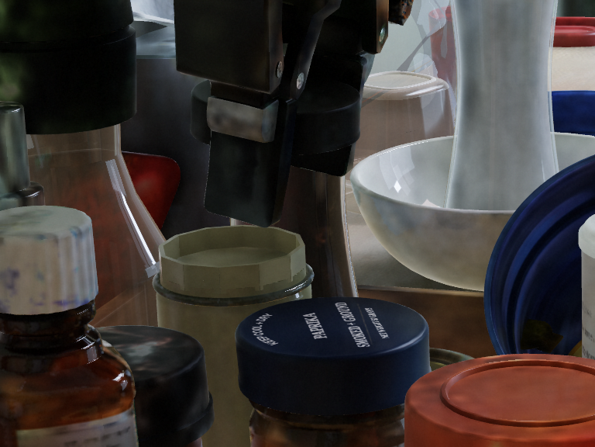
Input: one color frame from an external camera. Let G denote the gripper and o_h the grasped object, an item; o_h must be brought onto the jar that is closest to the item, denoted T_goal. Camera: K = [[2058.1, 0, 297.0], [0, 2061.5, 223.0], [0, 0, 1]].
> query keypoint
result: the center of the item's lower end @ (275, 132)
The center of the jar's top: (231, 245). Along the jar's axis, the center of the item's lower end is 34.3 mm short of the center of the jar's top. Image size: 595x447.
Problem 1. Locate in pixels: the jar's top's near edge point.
(231, 266)
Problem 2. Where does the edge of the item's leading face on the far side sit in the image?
(273, 110)
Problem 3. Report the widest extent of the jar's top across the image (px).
146 px
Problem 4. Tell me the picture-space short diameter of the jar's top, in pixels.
41 px
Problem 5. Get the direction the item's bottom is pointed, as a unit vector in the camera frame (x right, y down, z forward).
[-0.03, 0.95, 0.31]
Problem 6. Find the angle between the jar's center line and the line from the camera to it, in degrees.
74°
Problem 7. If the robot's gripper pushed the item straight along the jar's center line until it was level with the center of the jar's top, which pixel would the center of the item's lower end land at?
(280, 244)
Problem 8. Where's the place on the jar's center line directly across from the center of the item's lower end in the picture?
(225, 133)
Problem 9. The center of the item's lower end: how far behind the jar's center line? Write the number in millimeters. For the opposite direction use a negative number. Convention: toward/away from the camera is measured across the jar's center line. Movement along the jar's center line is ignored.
-1.6
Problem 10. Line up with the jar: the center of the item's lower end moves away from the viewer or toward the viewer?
away
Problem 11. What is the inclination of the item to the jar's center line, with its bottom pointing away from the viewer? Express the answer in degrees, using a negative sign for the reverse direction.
2
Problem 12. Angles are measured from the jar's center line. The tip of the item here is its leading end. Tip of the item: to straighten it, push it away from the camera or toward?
Toward
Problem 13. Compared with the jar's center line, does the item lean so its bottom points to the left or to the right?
left
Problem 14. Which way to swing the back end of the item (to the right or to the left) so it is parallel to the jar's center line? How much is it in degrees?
left, 4°
